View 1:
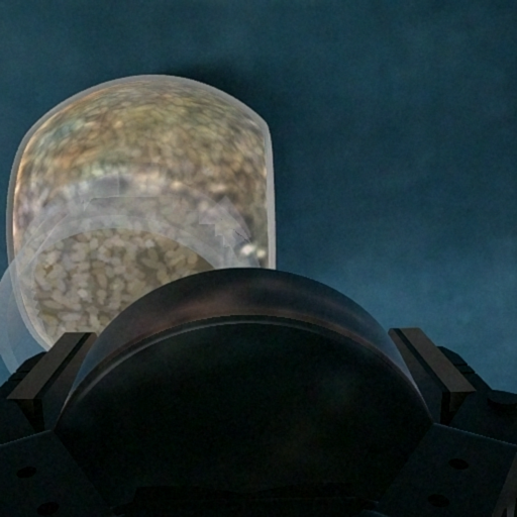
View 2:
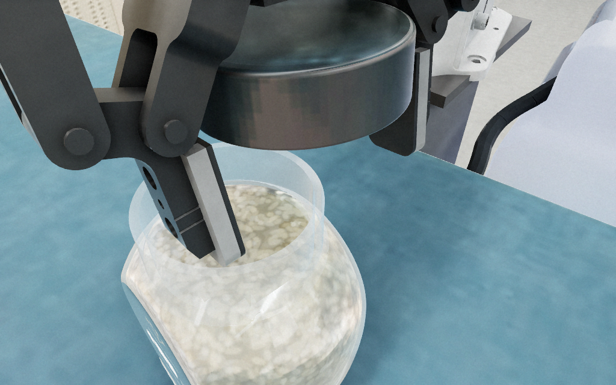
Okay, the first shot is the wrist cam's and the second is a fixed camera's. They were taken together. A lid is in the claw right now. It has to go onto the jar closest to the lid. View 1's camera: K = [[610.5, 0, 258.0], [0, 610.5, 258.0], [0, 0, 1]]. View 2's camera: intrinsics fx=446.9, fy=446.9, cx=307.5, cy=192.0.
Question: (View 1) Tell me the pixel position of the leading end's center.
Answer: [244, 425]
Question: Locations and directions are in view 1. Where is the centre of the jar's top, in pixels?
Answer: [127, 336]
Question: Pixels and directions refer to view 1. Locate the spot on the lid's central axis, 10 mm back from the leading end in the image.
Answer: [245, 458]
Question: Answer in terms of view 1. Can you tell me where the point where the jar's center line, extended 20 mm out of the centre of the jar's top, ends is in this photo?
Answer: [110, 390]
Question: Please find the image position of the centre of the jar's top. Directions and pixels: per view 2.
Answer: [228, 198]
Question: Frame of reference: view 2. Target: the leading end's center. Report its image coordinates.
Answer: [299, 93]
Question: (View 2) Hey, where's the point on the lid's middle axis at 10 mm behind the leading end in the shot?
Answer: [296, 61]
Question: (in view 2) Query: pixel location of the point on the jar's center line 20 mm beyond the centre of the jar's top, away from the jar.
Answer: [220, 147]
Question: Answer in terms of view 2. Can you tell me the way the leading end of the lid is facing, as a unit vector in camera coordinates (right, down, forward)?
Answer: [0.06, 0.80, 0.60]
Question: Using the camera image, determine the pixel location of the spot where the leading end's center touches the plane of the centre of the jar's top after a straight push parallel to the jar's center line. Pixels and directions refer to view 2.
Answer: [299, 166]
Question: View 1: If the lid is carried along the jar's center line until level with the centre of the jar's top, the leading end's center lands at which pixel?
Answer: [243, 343]
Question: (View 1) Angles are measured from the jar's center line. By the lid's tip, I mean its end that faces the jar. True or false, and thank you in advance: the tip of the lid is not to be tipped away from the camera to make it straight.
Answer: True
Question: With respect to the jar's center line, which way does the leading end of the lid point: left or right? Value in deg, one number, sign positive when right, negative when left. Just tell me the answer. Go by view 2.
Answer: 3
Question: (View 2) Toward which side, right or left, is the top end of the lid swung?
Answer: left
